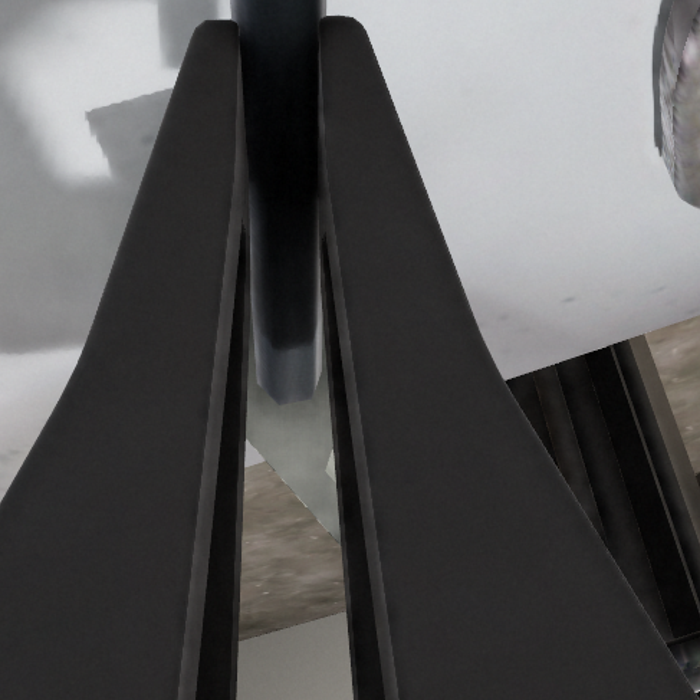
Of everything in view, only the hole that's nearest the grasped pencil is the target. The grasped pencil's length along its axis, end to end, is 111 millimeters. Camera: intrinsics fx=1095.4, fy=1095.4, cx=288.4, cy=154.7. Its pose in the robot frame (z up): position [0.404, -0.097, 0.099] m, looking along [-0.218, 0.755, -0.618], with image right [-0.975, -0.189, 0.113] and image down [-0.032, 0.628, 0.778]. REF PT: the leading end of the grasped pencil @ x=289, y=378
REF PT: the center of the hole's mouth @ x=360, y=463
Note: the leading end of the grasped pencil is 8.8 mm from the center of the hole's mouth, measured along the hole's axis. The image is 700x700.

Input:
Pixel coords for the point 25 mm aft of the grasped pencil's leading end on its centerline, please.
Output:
x=285, y=245

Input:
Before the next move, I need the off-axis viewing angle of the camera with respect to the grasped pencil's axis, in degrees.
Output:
31°

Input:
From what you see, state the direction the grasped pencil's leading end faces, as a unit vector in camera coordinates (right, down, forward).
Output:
[0.02, 0.67, 0.74]

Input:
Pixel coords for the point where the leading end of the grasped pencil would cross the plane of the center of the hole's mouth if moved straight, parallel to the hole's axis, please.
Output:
x=289, y=370

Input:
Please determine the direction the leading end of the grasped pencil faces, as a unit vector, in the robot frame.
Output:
[-0.20, 0.98, 0.06]

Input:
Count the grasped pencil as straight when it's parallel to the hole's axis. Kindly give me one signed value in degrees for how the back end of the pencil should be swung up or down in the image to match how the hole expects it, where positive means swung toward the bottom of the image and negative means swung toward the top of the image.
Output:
+37°

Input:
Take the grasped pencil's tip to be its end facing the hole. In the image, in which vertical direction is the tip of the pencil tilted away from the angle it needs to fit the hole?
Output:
Down

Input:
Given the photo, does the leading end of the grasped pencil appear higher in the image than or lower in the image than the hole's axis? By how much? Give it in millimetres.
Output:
higher, 11 mm

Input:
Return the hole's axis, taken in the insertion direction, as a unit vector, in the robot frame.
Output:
[-0.22, 0.81, -0.54]

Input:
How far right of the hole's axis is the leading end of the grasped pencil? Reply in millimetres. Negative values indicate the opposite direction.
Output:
-9

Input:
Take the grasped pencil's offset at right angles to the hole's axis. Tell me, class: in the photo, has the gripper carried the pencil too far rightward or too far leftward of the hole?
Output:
It has carried it too far leftward.

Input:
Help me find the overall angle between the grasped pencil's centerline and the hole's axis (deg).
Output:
37°
